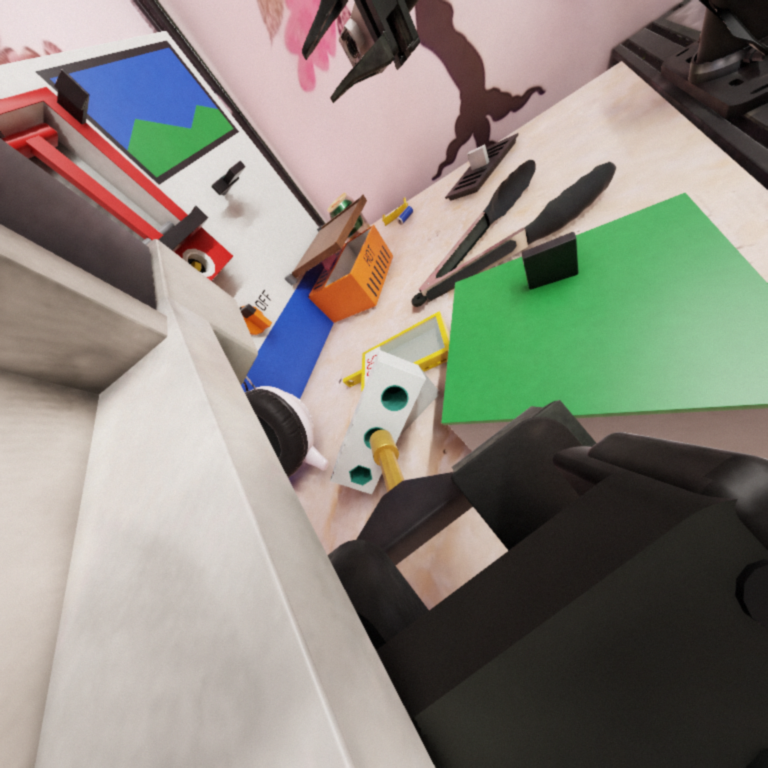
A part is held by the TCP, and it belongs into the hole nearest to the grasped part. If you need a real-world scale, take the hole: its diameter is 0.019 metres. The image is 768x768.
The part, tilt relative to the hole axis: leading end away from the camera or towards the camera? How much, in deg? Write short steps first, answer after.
Leading end at (380, 438)
50 mm back along its center line: (395, 485)
If it were straight, that would be at (380, 486)
The difference has a component of 0.6 px towards the camera
At about 1.52 px/mm, that's 0.6 / 1.52 = 0.4 mm
Its tail end leans asin(0.4 / 50) = 0° that way
Answer: 0 deg

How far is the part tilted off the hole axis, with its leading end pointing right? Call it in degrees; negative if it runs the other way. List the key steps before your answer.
Leading end at (380, 438)
50 mm back along its center line: (395, 485)
If it were straight, that would be at (380, 486)
The difference has a component of 16.0 px right
At about 1.84 px/mm, that's 16.0 / 1.84 = 8.7 mm
Its tail end leans asin(8.7 / 50) = 10° that way, so its leading end points left
Answer: -10

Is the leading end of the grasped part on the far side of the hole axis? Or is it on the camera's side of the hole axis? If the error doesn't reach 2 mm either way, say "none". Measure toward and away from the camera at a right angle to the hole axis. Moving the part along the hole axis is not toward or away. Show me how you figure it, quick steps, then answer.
Leading end at (380, 438), hole at (376, 438)
Gap along the axis ≈ 13.6 mm
Pushed straight in, it lands at (380, 429)
Its miss has a component of 9.1 px towards the camera
Scale that way ≈ 1.12 px/mm
Offset = 9.1 / 1.12 = 8.1 mm
Answer: Camera's side
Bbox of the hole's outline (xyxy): [364, 428, 388, 449]
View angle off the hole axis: 30 deg
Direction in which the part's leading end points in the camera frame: [-0.18, -0.30, 0.94]
